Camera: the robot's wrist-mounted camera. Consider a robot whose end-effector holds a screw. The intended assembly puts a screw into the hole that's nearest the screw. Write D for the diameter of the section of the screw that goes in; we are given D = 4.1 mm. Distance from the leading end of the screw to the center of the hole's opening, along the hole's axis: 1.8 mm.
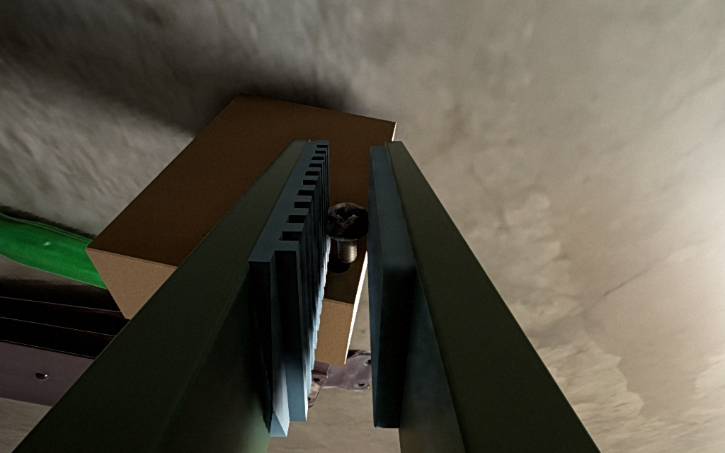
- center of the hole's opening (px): [337, 263]
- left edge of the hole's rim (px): [325, 261]
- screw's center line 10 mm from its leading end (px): [346, 225]
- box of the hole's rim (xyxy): [325, 254, 349, 273]
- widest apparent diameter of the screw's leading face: 19 px
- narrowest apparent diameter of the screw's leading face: 14 px
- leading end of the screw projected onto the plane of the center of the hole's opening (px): [346, 261]
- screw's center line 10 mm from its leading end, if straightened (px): [351, 224]
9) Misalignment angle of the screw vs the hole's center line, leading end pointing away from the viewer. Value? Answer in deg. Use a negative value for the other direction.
2
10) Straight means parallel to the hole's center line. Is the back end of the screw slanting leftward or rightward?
It slants leftward.
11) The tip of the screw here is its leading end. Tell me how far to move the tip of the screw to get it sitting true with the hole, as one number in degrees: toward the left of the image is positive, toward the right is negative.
6°
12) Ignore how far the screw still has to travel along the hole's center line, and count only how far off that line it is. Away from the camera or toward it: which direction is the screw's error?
Away from the camera.
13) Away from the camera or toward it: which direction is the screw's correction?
Toward the camera.
